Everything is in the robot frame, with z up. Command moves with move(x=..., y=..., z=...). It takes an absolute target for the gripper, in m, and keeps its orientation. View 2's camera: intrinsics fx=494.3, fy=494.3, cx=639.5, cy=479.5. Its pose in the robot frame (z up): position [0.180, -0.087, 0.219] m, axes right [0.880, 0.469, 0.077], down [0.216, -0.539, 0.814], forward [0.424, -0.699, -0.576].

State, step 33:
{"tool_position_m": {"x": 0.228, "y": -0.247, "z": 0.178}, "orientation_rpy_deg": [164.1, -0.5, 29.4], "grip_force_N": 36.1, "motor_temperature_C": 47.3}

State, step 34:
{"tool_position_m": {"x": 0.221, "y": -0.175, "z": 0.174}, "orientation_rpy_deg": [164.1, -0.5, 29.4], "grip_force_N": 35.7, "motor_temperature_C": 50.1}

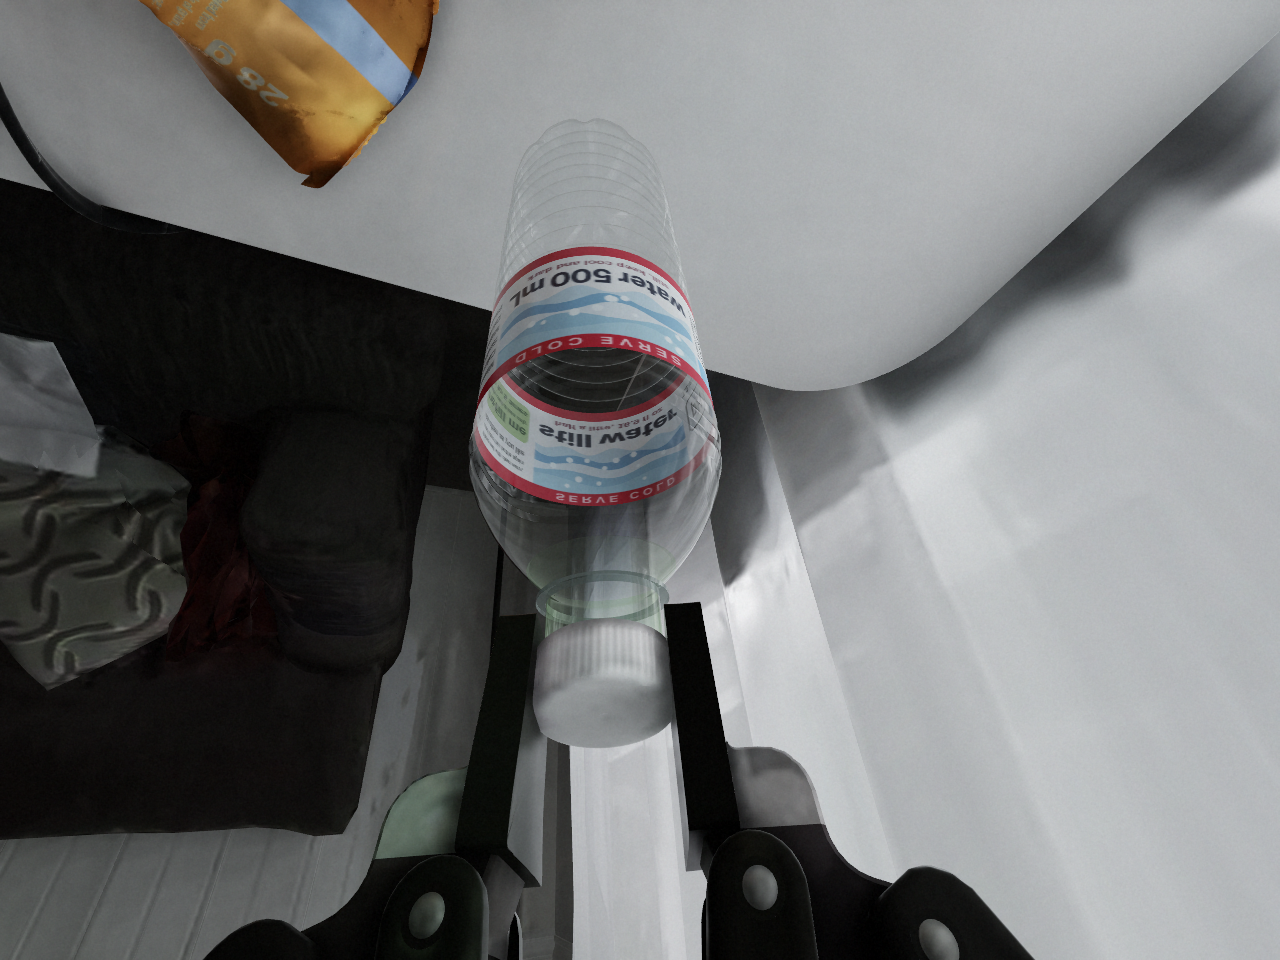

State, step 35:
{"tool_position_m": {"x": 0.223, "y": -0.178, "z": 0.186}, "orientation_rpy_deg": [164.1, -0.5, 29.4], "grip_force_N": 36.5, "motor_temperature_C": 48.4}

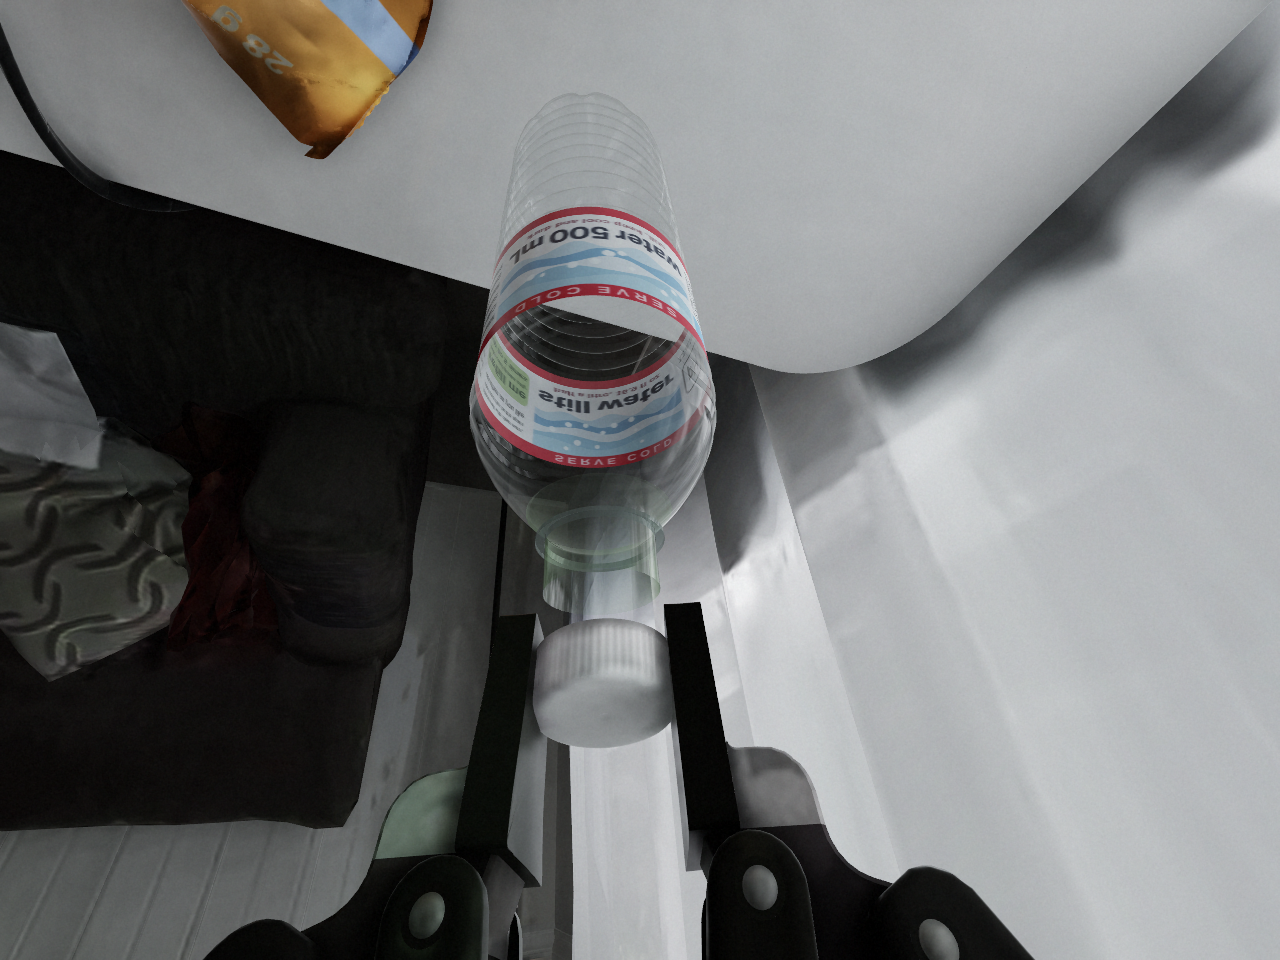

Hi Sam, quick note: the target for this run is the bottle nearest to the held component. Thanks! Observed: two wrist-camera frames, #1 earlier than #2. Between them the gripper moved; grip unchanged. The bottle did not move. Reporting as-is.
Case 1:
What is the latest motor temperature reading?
48.4 C

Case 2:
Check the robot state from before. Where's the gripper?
{"x": 0.223, "y": -0.178, "z": 0.186}

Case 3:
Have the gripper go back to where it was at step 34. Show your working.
Now at {"x": 0.223, "y": -0.178, "z": 0.186}
Move by {"x": -0.002, "y": 0.003, "z": -0.012}
x: 0.223 - 0.002 = 0.221
y: -0.178 + 0.003 = -0.175
z: 0.186 - 0.012 = 0.174
Answer: move(x=0.221, y=-0.175, z=0.174)

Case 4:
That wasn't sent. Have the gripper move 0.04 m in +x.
move(x=0.263, y=-0.178, z=0.186)
